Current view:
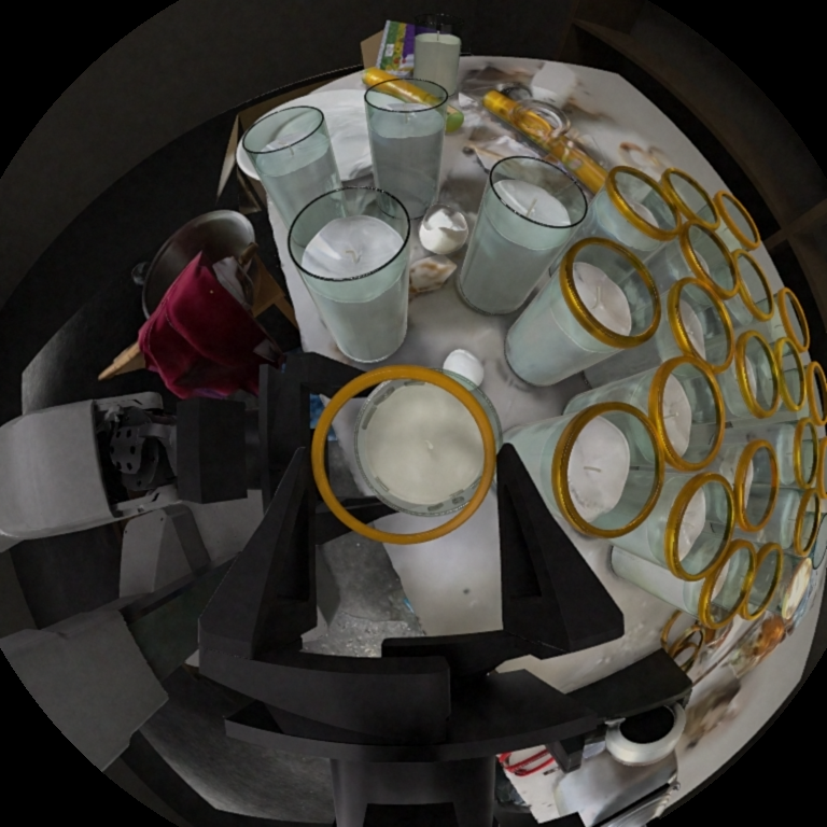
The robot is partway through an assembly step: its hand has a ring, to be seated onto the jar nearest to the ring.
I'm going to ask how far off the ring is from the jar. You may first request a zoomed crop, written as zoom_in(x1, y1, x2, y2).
zoom_in(250, 280, 580, 610)
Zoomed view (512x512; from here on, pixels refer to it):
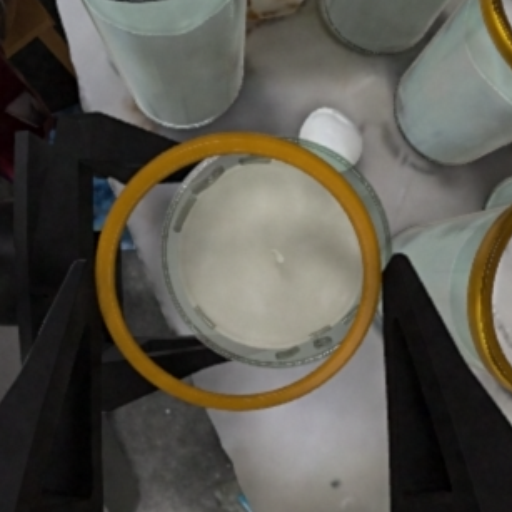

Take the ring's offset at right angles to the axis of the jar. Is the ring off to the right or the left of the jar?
It's off to the left.

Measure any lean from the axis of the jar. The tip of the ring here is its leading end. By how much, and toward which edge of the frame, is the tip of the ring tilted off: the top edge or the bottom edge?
13° toward the top edge

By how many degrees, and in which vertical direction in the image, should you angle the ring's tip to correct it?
13° down

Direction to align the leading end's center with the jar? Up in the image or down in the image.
Up
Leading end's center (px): [238, 274]
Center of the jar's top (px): [278, 251]
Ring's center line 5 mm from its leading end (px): [238, 279]
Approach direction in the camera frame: [-0.01, 0.11, 0.99]
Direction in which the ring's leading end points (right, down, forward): [-0.03, -0.12, 0.99]
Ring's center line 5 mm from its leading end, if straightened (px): [238, 275]
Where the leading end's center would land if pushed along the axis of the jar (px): [239, 273]
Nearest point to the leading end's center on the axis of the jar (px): [280, 250]
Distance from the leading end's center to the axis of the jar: 13.0 mm
